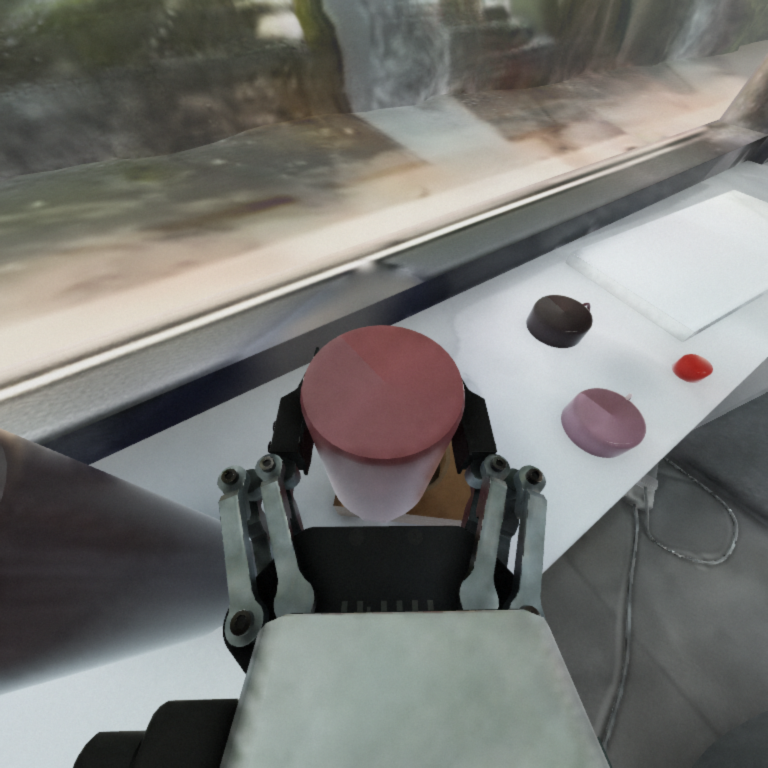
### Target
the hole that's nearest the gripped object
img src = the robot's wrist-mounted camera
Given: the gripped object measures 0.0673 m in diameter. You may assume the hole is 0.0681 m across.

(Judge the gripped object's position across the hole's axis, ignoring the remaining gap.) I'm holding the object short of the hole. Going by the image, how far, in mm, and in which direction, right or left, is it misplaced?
19.1 mm, left
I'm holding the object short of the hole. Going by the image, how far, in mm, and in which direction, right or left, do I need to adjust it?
19.1 mm, right
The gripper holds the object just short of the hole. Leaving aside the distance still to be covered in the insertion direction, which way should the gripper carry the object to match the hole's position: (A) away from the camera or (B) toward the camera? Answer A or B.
A
